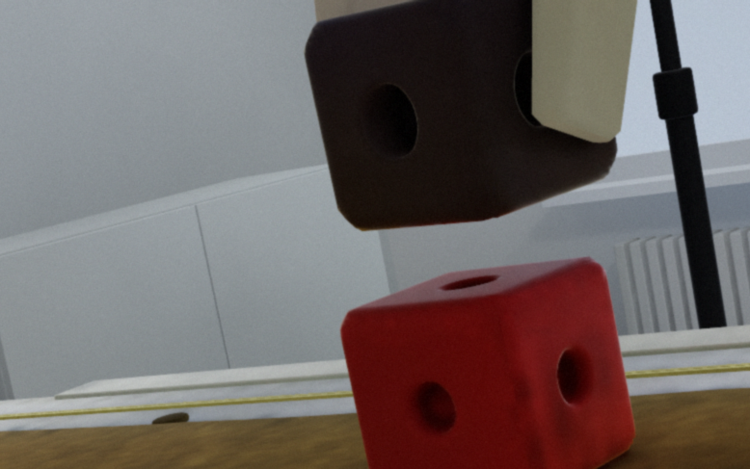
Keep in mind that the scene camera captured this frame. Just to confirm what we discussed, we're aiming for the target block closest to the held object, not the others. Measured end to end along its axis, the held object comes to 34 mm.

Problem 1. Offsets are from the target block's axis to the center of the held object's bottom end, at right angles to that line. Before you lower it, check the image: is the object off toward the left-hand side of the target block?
No
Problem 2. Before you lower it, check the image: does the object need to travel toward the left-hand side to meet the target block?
Yes
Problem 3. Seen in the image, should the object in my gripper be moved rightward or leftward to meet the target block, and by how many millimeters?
Leftward, 4.0 mm
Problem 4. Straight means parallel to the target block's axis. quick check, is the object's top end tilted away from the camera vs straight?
no
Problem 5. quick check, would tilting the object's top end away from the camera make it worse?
no
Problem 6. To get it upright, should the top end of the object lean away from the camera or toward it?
away
